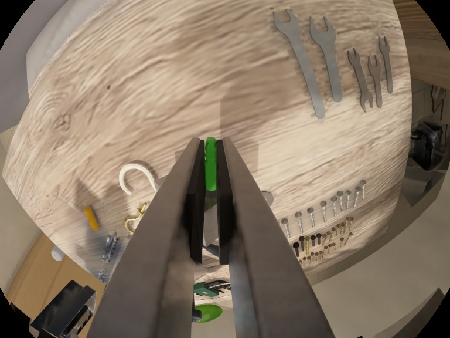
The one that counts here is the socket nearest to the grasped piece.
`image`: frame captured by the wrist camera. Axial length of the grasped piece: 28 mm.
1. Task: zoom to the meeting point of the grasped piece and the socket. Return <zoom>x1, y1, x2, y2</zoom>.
<zoom>170, 130, 270, 230</zoom>
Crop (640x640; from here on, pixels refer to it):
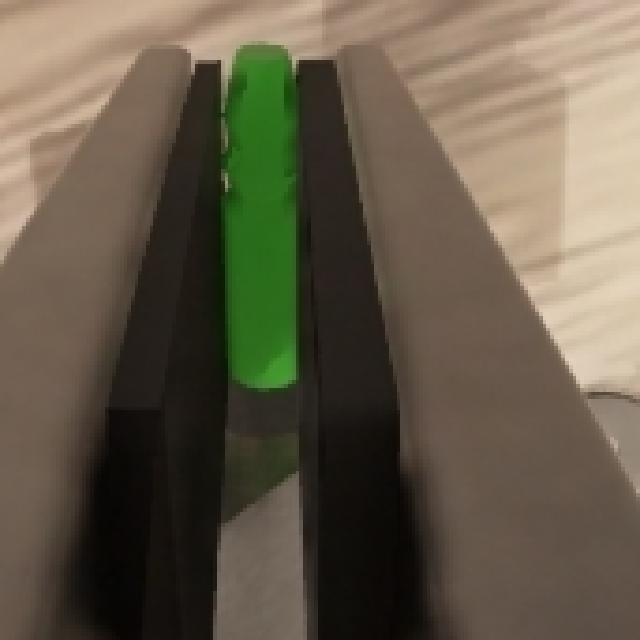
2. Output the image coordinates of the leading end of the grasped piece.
(266, 365)
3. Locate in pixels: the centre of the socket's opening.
(266, 405)
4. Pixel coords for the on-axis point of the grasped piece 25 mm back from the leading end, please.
(262, 90)
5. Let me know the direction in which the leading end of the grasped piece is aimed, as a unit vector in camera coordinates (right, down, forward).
[-0.03, 0.87, 0.50]
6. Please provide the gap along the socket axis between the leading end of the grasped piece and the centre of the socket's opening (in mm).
4.2 mm
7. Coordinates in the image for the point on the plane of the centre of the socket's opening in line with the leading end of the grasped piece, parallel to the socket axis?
(270, 404)
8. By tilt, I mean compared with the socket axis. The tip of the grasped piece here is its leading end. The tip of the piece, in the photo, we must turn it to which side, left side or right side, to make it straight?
right
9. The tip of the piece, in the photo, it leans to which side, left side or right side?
left
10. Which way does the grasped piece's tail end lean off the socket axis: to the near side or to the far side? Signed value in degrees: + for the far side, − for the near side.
-1
